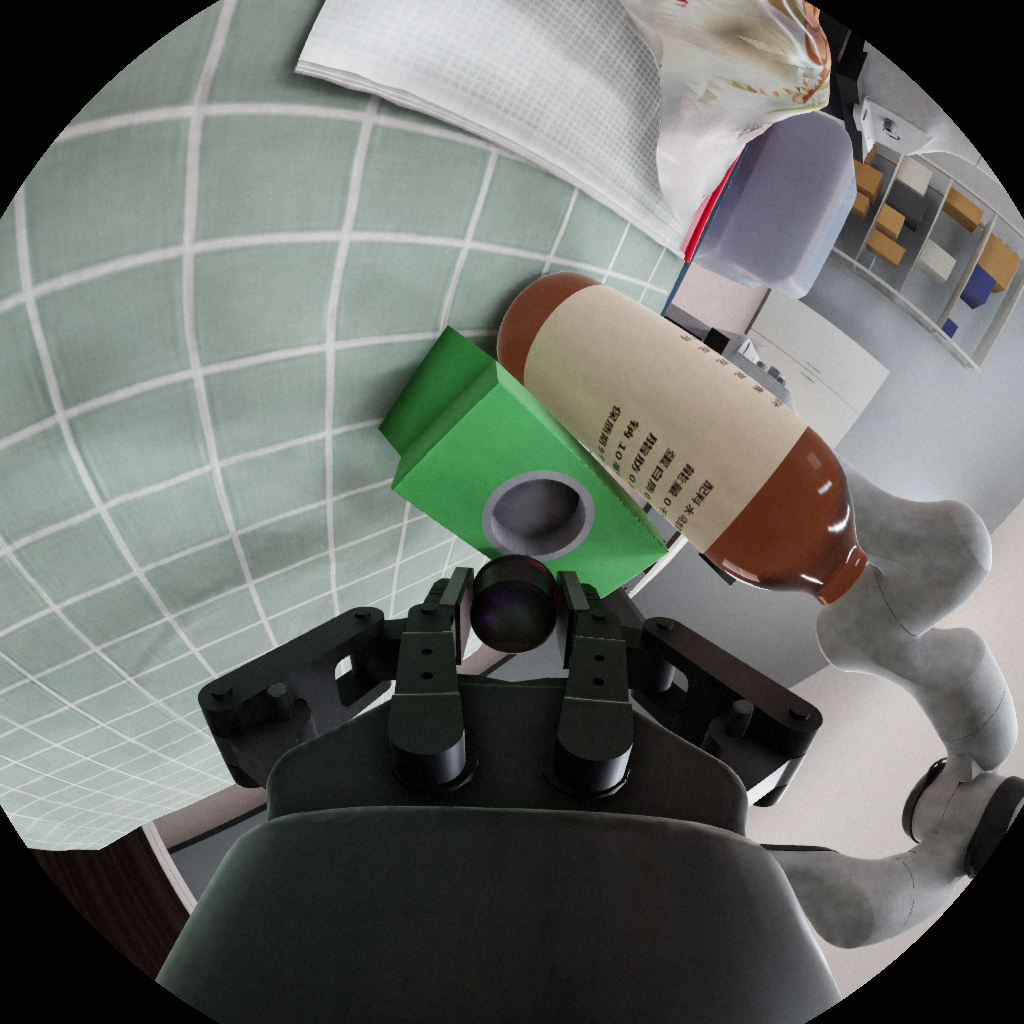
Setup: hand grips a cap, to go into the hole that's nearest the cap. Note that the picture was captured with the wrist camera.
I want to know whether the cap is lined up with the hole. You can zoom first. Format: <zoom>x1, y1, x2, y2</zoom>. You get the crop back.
<zoom>380, 440, 630, 690</zoom>
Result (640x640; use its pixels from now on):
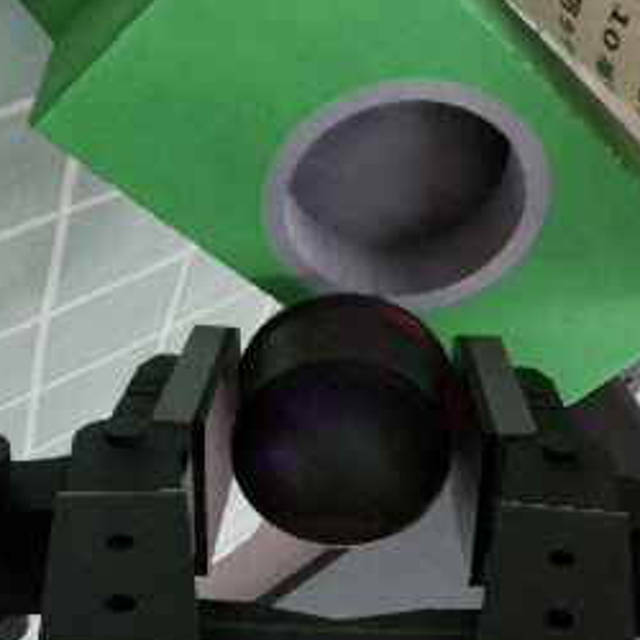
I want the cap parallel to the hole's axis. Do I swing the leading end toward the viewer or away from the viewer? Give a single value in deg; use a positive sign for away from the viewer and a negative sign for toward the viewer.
-20
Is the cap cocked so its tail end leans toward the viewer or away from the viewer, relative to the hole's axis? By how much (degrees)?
Toward, 20°
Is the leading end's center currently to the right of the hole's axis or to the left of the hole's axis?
Left
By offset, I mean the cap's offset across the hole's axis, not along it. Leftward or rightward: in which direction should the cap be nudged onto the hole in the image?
Rightward
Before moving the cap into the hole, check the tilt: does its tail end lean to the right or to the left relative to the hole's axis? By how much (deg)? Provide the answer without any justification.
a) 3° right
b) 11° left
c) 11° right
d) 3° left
d
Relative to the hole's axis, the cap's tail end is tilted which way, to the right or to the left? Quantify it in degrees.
Left, 3°
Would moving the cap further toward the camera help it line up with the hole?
Yes
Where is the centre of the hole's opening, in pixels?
(407,204)
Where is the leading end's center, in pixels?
(345,391)
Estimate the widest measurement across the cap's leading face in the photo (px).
218 px
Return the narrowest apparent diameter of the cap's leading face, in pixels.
191 px
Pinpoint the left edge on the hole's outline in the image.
(285,221)
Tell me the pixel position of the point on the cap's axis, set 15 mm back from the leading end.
(341,441)
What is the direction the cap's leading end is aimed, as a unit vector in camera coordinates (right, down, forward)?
[0.04, -0.29, 0.96]
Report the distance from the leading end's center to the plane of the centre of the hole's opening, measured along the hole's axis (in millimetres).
11.2 mm
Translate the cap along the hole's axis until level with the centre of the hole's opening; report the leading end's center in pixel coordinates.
(340,340)
